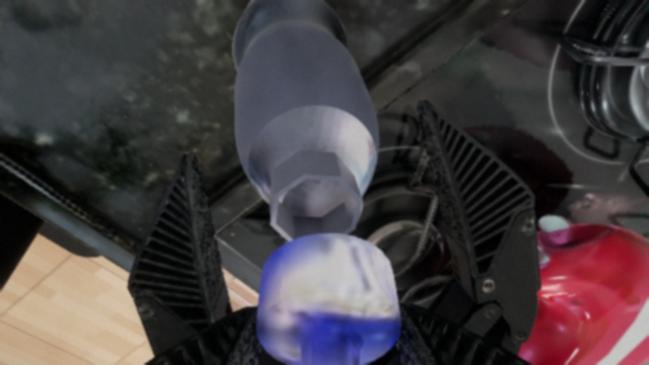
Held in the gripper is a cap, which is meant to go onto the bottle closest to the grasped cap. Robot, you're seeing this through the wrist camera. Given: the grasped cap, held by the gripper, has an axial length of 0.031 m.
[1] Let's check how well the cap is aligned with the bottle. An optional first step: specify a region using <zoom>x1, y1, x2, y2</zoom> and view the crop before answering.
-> <zoom>140, 35, 470, 365</zoom>
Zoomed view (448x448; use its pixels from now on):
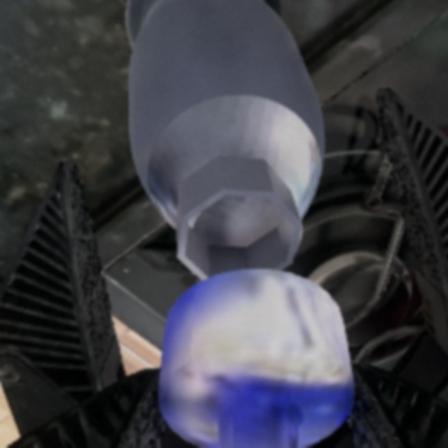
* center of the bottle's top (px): [239, 241]

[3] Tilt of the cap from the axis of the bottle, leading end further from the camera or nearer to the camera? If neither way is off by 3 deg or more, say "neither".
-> nearer

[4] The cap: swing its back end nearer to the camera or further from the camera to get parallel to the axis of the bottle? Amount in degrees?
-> nearer, 5.2 deg
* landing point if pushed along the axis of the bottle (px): [241, 257]

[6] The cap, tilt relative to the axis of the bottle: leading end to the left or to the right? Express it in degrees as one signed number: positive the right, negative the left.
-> 6.3

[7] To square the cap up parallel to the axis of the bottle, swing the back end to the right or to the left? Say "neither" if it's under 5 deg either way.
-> right
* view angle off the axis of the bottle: 37.6 deg
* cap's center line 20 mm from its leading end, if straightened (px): [272, 430]
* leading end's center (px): [254, 328]

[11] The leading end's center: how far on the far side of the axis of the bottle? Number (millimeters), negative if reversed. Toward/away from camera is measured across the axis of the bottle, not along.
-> 3.9

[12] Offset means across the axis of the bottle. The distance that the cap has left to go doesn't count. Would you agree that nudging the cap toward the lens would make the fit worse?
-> No
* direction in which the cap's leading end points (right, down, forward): [-0.02, -0.63, 0.77]
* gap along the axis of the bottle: 19.3 mm
